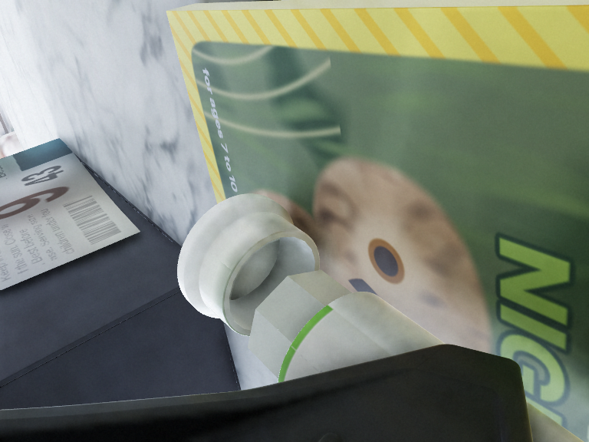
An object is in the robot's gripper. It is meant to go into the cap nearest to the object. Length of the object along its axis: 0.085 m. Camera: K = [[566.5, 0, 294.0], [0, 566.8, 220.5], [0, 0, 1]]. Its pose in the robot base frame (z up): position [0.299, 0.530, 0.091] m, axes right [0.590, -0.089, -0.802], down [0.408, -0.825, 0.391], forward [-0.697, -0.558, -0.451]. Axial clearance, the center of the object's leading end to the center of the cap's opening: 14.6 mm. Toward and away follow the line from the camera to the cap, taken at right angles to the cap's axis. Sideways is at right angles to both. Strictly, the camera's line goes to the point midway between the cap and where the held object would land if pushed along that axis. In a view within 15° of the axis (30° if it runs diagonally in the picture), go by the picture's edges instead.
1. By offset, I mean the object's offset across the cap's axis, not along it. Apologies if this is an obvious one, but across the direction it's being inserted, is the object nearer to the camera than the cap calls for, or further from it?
nearer

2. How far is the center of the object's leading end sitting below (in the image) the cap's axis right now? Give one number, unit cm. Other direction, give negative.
0.3

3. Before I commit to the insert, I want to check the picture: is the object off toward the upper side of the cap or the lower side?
It's off toward the lower side in the picture.

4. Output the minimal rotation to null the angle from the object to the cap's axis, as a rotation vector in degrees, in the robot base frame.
[0, 1, 0]

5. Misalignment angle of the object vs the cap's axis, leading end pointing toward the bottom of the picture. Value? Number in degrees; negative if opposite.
-1

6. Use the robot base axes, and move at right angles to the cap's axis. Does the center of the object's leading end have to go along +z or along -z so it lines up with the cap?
-z

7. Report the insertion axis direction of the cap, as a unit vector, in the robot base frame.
[-1.00, 0.00, 0.03]
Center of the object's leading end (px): [293, 317]
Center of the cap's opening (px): [274, 284]
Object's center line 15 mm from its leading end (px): [339, 357]
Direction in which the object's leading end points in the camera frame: [-0.60, -0.41, 0.69]
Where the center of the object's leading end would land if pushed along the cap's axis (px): [255, 285]
